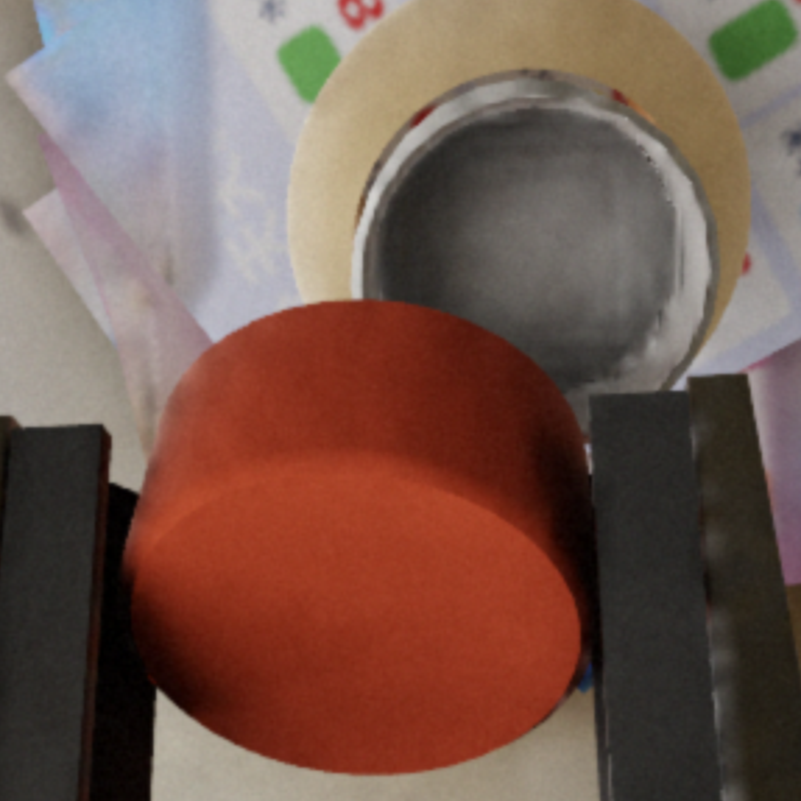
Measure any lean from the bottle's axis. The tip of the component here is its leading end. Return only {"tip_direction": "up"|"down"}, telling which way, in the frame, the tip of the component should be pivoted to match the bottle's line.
{"tip_direction": "down"}
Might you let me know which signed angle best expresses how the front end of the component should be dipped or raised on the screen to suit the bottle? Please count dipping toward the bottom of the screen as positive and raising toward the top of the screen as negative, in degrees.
+24°
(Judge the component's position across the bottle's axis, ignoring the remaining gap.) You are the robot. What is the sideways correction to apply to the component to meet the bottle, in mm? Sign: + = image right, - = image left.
+15.2 mm
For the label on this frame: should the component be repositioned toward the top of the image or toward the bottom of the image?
Top
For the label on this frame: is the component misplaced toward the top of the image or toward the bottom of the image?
Bottom
